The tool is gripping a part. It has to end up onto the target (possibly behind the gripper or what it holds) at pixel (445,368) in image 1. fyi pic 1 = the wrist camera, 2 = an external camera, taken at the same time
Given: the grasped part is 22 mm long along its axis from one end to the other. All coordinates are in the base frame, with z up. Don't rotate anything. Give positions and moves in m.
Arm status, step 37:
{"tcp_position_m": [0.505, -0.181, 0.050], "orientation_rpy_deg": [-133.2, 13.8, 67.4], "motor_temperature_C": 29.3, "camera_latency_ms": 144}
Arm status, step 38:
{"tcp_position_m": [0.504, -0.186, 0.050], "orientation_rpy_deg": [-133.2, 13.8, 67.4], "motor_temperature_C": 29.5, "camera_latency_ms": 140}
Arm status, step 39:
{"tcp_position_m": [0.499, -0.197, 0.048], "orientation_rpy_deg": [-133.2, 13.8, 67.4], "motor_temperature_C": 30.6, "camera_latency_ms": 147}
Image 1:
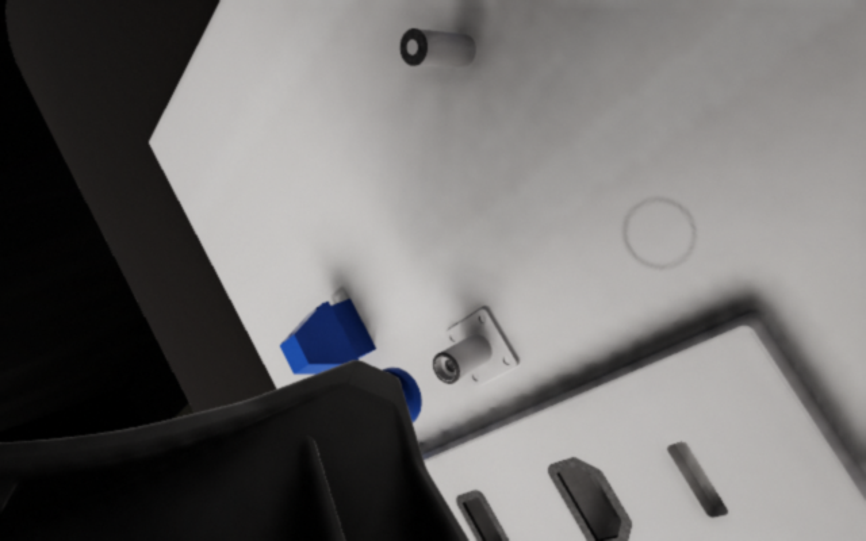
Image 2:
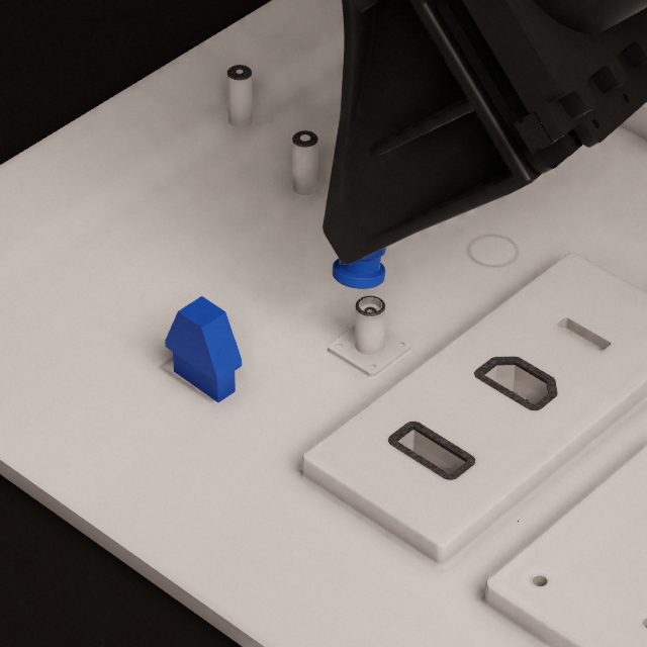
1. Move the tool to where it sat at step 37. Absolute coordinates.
[0.505, -0.181, 0.050]
